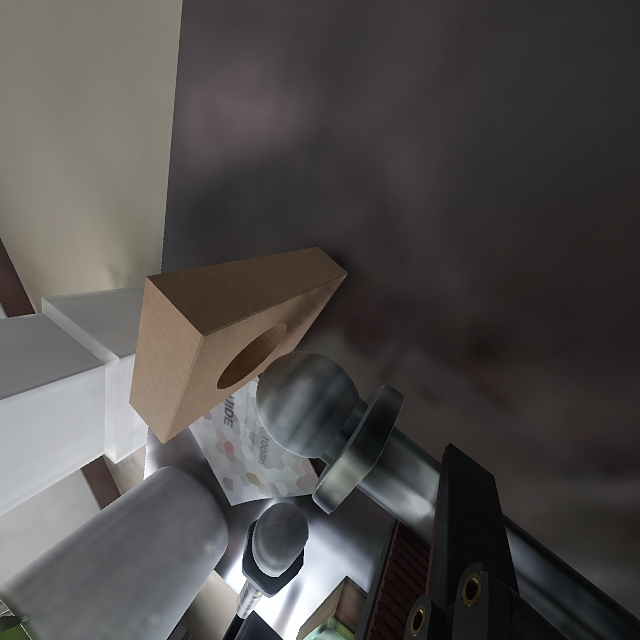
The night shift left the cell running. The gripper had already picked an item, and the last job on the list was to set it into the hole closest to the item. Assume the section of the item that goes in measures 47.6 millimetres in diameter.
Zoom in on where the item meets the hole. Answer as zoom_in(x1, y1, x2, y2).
zoom_in(150, 240, 520, 610)
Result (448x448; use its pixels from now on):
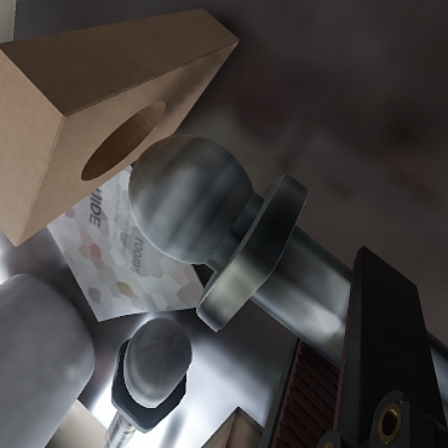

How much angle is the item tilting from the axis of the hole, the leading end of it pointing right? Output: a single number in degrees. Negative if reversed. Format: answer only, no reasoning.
-6.5

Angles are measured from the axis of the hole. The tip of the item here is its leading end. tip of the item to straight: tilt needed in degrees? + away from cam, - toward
-6.7°

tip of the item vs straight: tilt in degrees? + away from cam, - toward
+6.7°

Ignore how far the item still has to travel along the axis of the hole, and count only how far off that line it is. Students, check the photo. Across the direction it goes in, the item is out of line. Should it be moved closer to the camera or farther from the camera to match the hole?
Closer

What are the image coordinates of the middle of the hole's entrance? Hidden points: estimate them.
(126, 141)

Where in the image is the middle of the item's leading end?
(142, 156)

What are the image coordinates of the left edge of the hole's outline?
(84, 181)

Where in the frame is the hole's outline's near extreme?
(115, 129)

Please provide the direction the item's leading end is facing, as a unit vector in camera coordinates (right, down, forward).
[-0.80, -0.55, 0.25]

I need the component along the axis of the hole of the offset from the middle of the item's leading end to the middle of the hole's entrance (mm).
9.1 mm

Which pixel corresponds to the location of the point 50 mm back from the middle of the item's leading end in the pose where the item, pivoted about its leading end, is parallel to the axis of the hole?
(215, 230)

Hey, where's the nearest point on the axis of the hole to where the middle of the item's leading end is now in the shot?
(139, 154)

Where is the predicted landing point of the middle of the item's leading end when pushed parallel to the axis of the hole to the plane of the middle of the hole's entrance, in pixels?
(130, 143)
